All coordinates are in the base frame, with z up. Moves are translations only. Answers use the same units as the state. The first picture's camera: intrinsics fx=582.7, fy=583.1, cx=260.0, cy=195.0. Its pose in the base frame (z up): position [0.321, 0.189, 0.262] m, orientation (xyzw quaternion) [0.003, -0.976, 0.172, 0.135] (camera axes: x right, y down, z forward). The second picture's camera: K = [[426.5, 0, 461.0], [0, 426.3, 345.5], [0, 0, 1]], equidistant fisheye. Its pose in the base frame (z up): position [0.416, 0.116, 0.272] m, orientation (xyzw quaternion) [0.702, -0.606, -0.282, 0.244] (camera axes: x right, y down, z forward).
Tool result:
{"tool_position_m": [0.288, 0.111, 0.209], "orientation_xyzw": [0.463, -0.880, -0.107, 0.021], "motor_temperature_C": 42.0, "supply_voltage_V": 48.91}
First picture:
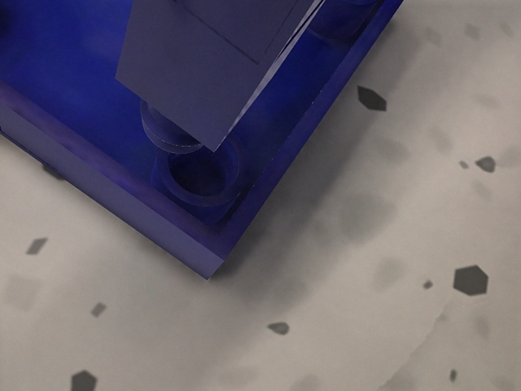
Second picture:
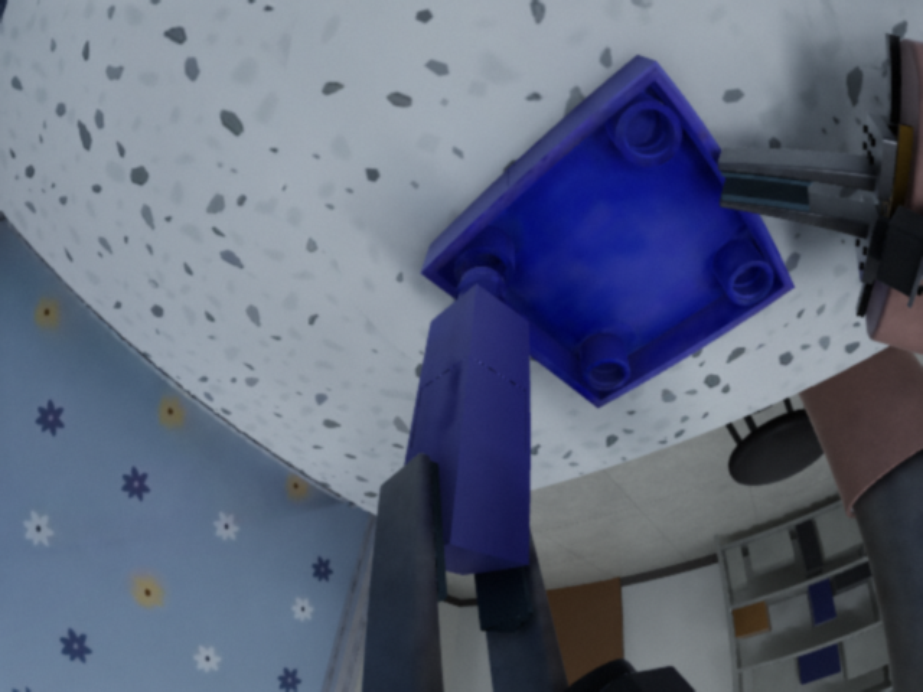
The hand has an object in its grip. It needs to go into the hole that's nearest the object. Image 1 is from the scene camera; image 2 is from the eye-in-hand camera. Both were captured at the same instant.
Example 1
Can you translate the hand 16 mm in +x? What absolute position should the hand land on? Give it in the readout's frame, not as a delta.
[0.304, 0.111, 0.209]
